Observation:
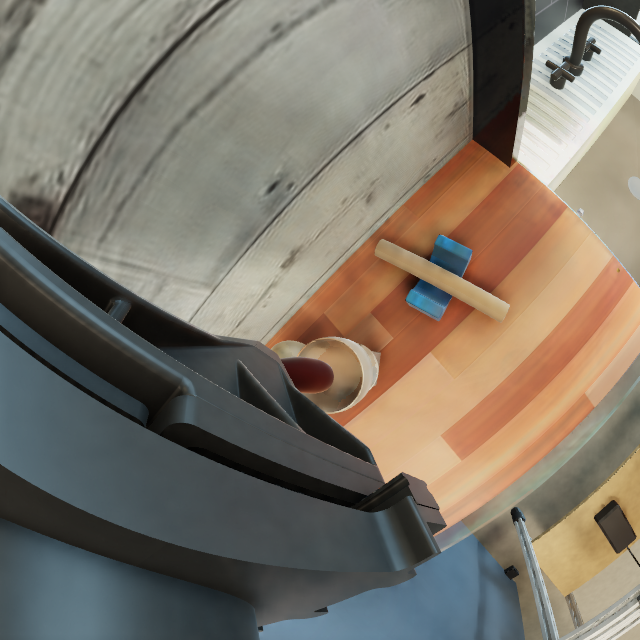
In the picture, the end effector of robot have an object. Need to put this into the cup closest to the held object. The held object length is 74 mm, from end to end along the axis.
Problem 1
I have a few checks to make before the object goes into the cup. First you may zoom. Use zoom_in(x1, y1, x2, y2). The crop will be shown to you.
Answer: zoom_in(270, 320, 400, 450)
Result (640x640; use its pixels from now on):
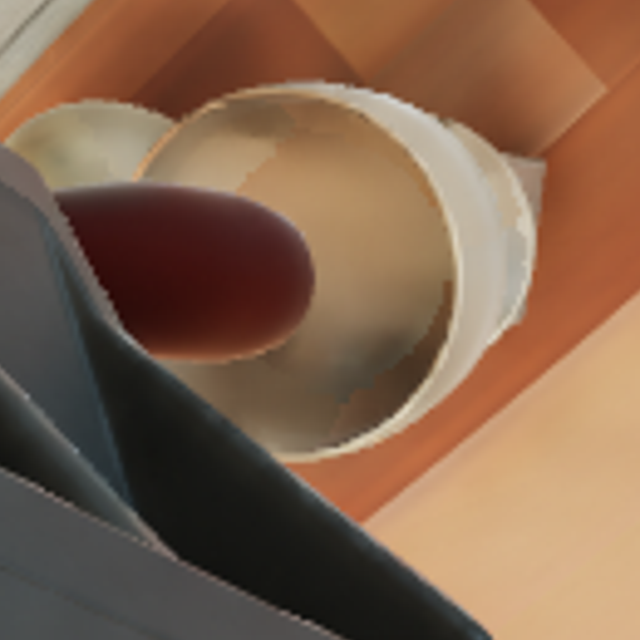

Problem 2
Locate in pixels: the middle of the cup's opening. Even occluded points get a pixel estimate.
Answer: (277, 276)

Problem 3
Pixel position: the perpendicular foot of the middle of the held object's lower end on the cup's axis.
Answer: (234, 286)

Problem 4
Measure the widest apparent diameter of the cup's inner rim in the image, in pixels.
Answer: 359 px

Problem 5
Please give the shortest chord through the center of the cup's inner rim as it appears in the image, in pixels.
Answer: 333 px

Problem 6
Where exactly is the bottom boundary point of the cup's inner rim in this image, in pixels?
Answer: (320, 450)

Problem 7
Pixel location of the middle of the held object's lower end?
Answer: (251, 280)

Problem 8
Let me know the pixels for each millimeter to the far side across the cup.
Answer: 7.5

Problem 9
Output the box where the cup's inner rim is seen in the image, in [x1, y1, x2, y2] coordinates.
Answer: [116, 96, 452, 451]

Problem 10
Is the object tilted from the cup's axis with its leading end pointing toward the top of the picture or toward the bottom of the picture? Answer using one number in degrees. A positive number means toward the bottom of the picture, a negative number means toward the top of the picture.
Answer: 9

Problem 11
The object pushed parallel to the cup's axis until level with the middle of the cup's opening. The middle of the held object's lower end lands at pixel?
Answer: (293, 270)

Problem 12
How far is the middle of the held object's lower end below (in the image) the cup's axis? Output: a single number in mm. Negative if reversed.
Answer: -0.2

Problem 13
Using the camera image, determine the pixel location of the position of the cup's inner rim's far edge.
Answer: (120, 313)

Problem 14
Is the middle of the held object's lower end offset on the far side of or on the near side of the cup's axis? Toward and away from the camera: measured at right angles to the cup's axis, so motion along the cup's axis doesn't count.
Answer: near side

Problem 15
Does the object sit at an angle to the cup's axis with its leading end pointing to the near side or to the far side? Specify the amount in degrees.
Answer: near side, 5 deg

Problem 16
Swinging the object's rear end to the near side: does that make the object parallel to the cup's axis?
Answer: yes

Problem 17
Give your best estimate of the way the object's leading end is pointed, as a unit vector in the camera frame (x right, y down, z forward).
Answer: [0.49, 0.20, 0.85]
